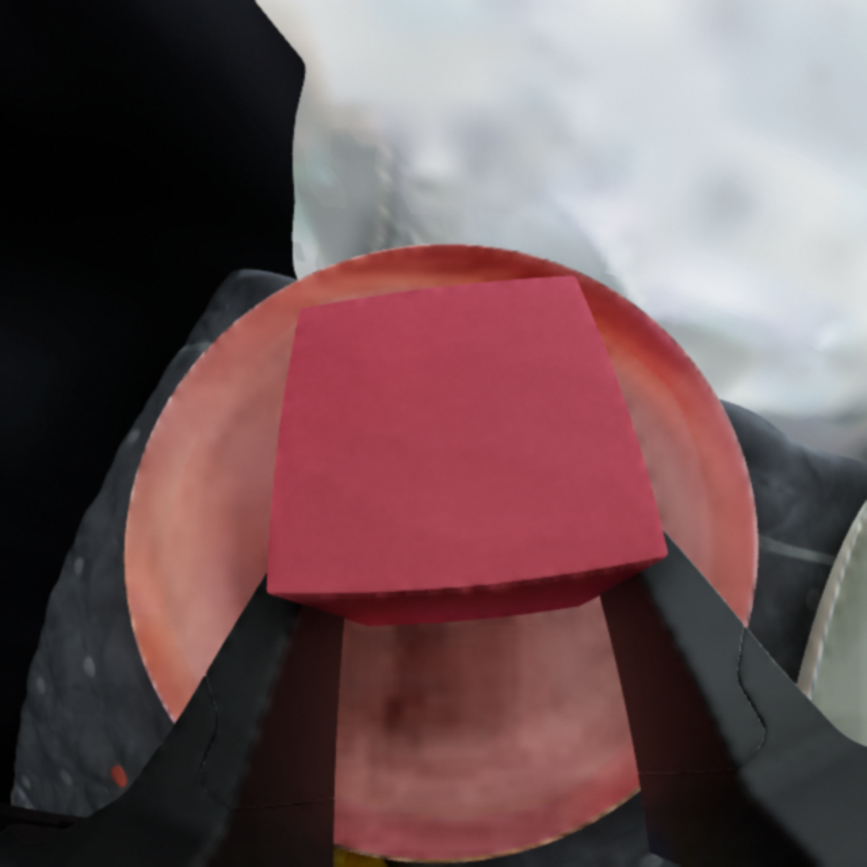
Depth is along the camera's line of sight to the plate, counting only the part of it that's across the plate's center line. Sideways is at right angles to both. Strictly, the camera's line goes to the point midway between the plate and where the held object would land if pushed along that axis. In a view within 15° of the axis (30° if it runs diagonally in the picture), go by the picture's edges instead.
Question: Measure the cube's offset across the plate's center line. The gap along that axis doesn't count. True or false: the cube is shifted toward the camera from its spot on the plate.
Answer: True

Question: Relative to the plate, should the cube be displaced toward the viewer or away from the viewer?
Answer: Away from the viewer

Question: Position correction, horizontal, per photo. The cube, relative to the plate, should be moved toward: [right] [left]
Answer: Left

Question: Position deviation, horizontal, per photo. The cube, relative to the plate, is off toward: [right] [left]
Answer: Right

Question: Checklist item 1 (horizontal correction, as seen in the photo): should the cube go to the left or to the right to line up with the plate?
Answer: Left

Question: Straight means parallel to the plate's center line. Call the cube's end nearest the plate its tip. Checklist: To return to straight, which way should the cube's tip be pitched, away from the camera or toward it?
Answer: The tip should be pitched 4° away from the camera.

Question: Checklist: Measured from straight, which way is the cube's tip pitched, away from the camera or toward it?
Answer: The tip is pitched 4° toward the camera.

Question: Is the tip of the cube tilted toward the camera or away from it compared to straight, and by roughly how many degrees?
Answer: Toward the camera, 4°

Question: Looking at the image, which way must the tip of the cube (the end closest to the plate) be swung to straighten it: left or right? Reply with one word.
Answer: right

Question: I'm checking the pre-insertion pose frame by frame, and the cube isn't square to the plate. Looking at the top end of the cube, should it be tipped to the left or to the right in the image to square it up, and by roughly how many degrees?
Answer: To the left, about 2°

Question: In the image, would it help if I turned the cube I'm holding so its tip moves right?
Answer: Yes
